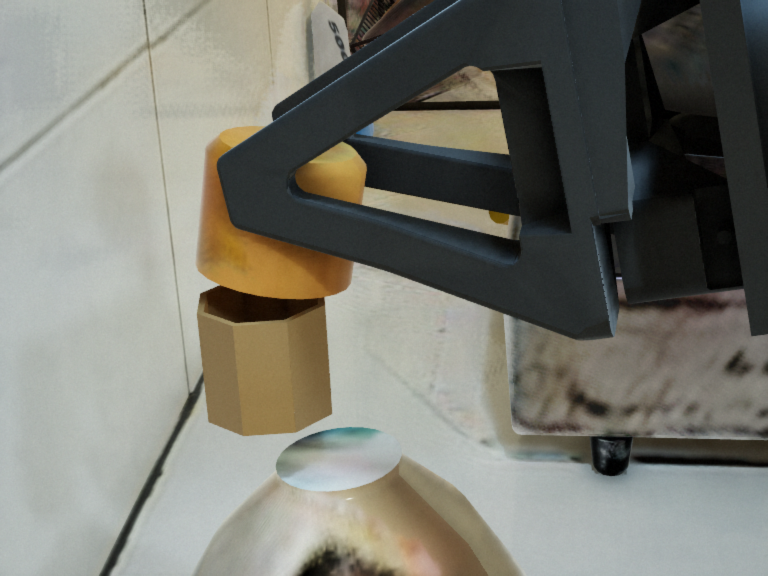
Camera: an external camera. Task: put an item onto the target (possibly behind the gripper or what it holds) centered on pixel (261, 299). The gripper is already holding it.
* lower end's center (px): (273, 270)
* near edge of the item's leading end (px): (277, 298)
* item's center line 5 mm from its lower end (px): (276, 248)
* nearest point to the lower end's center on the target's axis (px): (260, 283)
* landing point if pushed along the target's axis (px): (275, 285)

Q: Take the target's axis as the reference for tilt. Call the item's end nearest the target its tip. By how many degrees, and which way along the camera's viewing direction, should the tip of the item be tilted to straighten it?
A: 1.6° away from the camera

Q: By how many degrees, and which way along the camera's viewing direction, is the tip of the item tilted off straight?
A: 1.6° toward the camera

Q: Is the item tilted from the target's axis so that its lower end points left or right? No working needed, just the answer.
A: left

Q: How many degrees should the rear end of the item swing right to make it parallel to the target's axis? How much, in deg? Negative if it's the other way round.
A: -11.5

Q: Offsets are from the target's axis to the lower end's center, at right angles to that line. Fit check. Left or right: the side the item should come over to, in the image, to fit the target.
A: Left

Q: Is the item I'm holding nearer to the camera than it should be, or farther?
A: It's farther than it should be.
